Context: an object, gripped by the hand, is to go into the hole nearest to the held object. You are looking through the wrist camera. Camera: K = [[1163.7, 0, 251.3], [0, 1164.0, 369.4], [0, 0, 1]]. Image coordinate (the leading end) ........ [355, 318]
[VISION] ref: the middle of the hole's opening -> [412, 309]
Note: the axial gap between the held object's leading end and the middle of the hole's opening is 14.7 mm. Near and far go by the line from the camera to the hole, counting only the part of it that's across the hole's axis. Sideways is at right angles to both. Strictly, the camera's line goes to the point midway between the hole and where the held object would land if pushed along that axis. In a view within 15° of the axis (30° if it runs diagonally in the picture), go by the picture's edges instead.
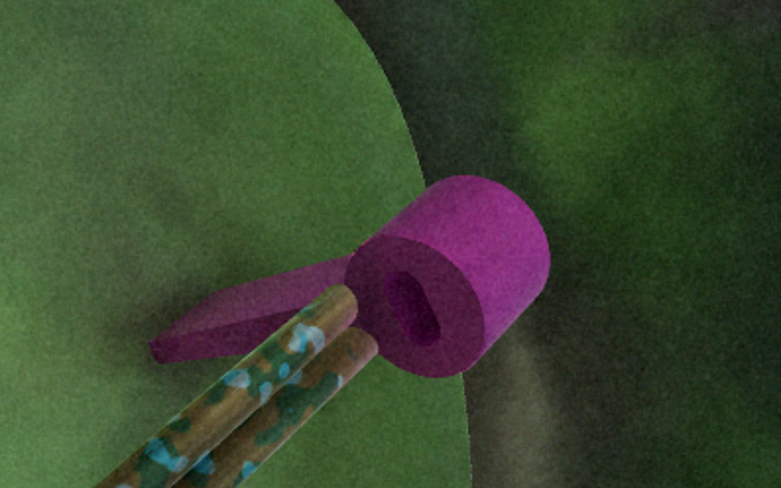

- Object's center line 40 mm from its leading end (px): [200, 457]
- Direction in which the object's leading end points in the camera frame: [0.60, -0.51, 0.62]
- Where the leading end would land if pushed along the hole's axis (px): [402, 276]
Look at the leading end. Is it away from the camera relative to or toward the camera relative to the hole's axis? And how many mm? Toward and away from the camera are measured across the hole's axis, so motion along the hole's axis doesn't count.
Toward, 4 mm
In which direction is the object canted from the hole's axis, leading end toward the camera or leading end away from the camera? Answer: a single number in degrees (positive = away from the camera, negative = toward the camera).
0
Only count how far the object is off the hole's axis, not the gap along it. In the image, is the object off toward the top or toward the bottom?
Top
